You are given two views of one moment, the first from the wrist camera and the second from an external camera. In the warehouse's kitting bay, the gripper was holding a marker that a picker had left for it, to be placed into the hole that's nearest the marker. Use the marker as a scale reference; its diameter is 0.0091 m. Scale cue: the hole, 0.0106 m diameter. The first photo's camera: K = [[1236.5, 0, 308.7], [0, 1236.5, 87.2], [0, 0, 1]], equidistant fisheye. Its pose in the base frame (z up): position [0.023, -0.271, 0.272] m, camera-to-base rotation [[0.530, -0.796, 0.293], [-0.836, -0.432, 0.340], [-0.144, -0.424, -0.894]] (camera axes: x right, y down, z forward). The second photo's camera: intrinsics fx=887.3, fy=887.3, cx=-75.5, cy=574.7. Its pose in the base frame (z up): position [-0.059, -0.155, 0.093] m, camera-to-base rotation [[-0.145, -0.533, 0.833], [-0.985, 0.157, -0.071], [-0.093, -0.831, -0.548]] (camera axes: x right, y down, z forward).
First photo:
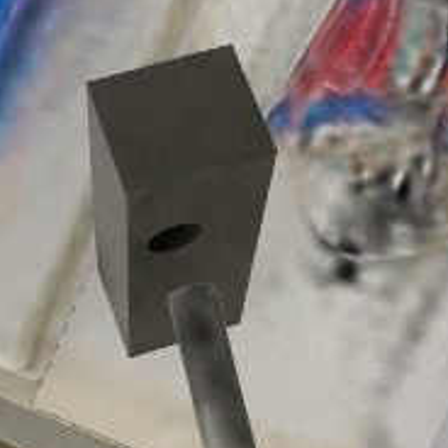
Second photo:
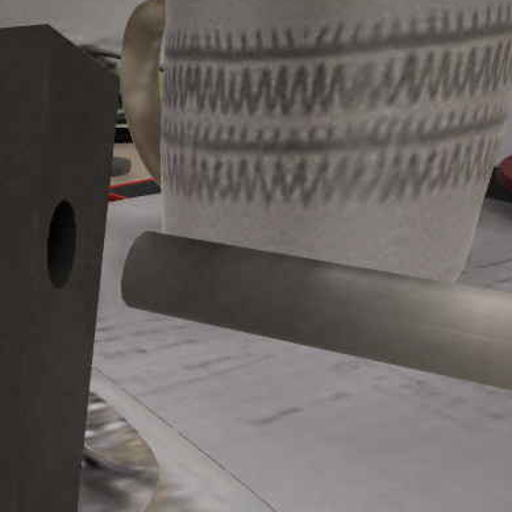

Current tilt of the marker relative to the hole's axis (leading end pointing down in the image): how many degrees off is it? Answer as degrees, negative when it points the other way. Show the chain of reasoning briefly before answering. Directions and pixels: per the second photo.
Leading end at [134, 268]
30 mm back along its center line: [396, 319]
If it were straight, that would be at [410, 278]
The difference has a component of 41.0 px down in the image
At about 10.0 px/mm, that's 41.0 / 10.0 = 4.1 mm
Its rear end leans asin(4.1 / 30) = 8° that way, so its leading end points up in the image
Answer: -8
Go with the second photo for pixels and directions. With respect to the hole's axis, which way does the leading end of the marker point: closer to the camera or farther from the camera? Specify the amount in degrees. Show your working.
If it were straight, the marker would be seen about 75° from end-on
It's seen about 69° from end-on
Its rear end leans 75 - 69 = 6° closer to the camera, so its leading end points farther from the camera
Answer: farther, 6 degrees
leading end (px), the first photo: [191, 289]
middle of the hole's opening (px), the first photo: [174, 238]
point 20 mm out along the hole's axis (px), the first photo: [211, 336]
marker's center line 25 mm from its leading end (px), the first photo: [223, 423]
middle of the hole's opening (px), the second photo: [62, 245]
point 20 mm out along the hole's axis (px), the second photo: [226, 249]
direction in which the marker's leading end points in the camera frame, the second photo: [-0.82, -0.34, 0.46]
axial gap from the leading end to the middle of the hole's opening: 9.5 mm
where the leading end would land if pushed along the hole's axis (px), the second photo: [60, 265]
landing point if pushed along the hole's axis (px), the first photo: [173, 243]
